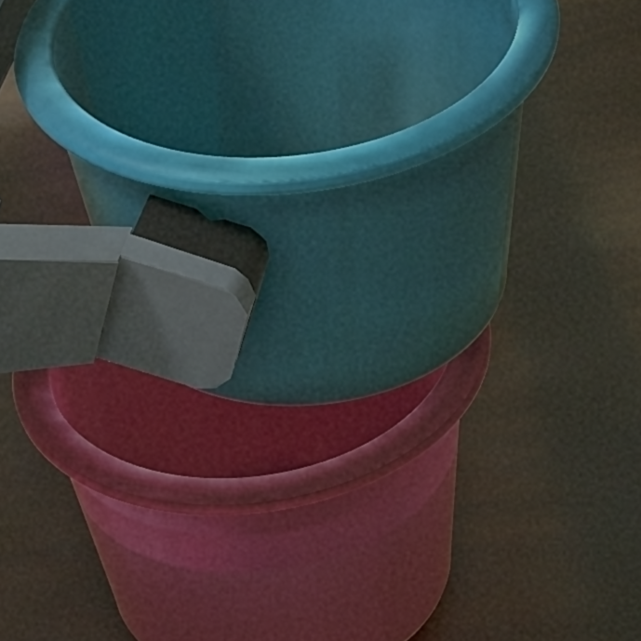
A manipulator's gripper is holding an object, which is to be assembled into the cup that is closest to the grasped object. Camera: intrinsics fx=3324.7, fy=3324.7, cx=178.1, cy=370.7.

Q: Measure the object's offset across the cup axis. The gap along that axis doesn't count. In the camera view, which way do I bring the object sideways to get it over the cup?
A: To the left
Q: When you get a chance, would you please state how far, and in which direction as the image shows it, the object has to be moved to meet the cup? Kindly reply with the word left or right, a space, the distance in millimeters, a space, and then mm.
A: left 10.2 mm
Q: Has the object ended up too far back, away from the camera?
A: Yes
